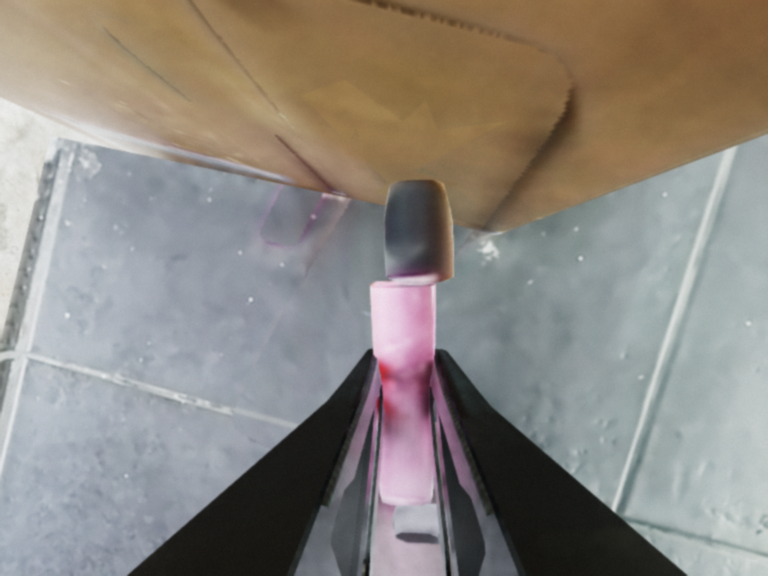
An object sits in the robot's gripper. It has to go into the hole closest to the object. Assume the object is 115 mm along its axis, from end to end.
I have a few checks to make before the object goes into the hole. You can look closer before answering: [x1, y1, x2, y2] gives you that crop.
[240, 256, 560, 576]
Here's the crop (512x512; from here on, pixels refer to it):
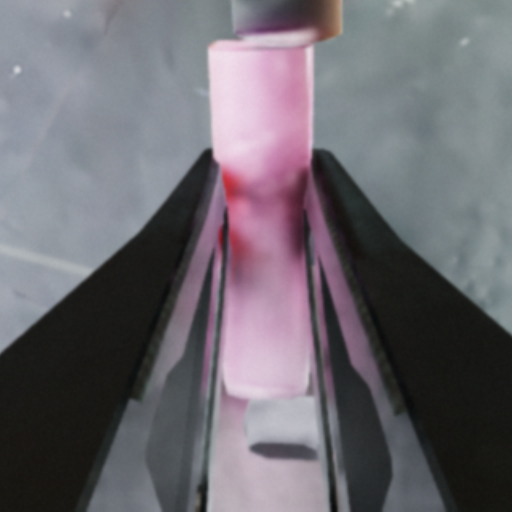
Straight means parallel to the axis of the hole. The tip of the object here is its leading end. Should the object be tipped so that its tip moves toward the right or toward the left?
Its tip should move toward the left.
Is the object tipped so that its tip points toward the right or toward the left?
Its tip points toward the right.
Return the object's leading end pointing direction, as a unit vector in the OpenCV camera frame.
[0.04, 0.96, 0.29]
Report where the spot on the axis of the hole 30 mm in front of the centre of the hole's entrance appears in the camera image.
(300, 359)
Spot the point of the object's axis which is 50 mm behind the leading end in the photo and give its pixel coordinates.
(262, 203)
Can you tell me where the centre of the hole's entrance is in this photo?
(289, 425)
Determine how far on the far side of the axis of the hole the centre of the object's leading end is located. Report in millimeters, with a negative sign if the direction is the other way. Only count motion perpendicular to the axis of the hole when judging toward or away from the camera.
6.1
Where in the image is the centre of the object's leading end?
(266, 378)
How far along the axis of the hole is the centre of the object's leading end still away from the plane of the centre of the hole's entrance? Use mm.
5.4 mm
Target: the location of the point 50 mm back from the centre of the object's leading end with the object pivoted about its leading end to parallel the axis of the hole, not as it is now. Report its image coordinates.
(278, 246)
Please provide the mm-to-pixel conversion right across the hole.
4.4
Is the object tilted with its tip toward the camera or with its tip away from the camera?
It's tilted 13° with its tip toward the camera.
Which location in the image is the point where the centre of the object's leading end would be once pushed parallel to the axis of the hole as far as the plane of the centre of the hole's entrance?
(265, 389)
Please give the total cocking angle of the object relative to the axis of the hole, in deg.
14°
